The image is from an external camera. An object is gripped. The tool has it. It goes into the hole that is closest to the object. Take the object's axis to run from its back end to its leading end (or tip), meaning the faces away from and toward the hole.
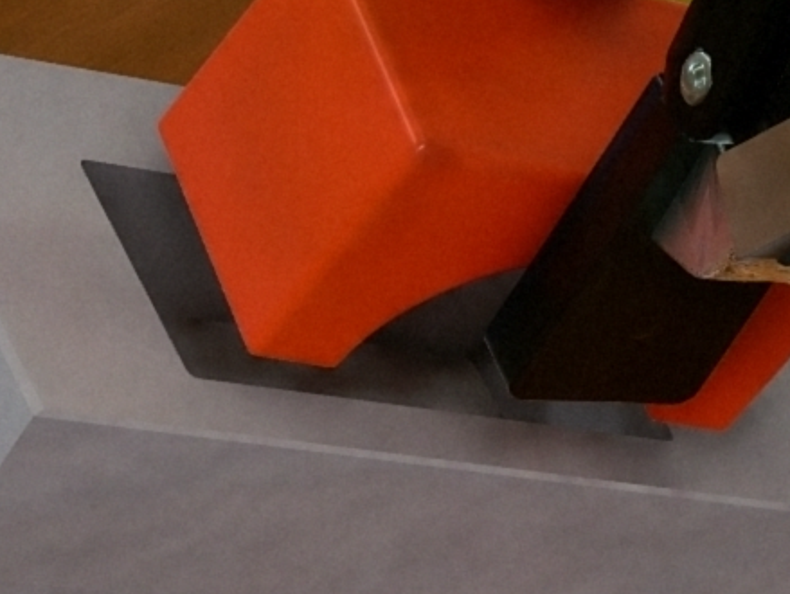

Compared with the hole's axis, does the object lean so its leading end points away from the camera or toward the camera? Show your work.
If it were straight, the object would be seen about 61° from end-on
It's seen about 58° from end-on
Its back end leans 61 - 58 = 3° toward the camera, so its leading end points away from the camera
=> away
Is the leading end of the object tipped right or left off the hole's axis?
left
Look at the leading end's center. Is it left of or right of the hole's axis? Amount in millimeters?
right, 3.7 mm
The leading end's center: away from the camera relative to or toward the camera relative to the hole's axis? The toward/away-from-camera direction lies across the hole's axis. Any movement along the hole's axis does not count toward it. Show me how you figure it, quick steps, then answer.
Leading end at [443, 284], hole at [382, 303]
Gap along the axis ≈ 8.0 mm
Pushed straight in, it lands at [402, 342]
Its miss has a component of 21.5 px toward the camera
Scale that way ≈ 5.1 px/mm
Offset = 21.5 / 5.1 = 4.2 mm
=> toward
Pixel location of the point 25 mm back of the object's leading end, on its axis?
[589, 113]
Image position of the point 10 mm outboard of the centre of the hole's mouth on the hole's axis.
[434, 229]
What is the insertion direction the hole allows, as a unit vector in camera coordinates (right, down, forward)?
[-0.53, 0.72, 0.45]
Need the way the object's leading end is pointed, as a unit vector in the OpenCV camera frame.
[-0.58, 0.65, 0.49]
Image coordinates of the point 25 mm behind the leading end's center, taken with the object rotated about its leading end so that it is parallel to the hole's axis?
[576, 95]
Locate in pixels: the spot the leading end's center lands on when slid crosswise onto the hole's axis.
[424, 244]
